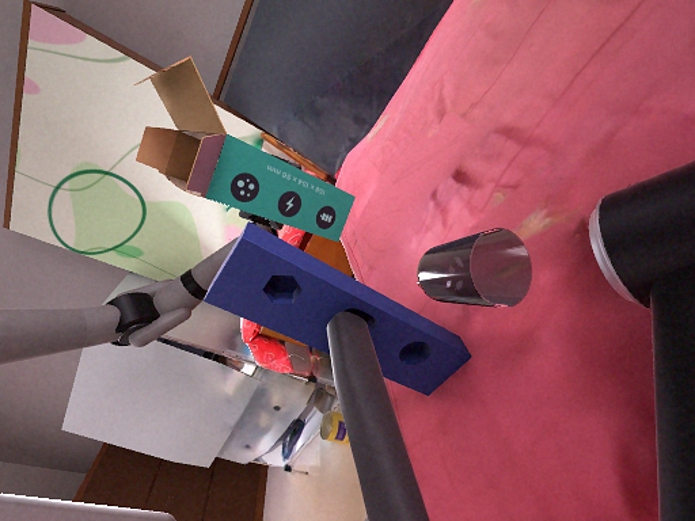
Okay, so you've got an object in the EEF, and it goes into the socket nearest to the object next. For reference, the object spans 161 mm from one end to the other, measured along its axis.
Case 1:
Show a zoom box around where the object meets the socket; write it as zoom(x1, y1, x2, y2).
zoom(230, 290, 450, 510)
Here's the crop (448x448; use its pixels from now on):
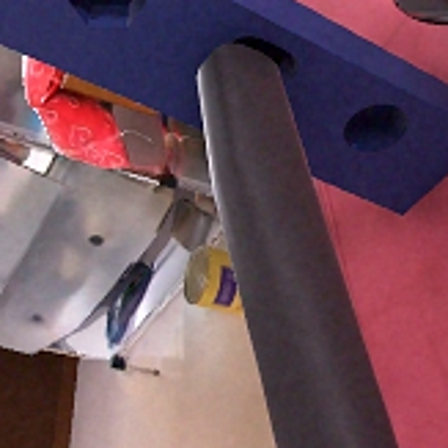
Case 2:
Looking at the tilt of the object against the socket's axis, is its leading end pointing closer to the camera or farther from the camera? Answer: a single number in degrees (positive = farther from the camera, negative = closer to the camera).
3
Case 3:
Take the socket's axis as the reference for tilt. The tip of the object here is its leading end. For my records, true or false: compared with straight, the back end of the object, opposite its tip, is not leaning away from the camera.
True
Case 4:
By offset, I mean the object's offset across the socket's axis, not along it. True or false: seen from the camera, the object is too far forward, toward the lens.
True
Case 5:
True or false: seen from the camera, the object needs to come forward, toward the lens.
False
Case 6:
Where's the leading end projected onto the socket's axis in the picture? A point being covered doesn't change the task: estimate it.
(256, 77)
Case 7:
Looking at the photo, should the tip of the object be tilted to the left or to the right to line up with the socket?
To the right.
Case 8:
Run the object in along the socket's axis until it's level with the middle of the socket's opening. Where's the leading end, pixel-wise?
(236, 65)
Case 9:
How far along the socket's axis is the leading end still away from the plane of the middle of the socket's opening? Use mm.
3.6 mm
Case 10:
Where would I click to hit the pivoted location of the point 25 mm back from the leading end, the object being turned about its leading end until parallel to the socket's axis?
(247, 132)
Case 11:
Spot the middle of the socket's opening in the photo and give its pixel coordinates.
(254, 70)
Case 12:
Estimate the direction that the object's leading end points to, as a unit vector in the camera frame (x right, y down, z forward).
[-0.14, -0.44, 0.89]
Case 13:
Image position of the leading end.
(237, 73)
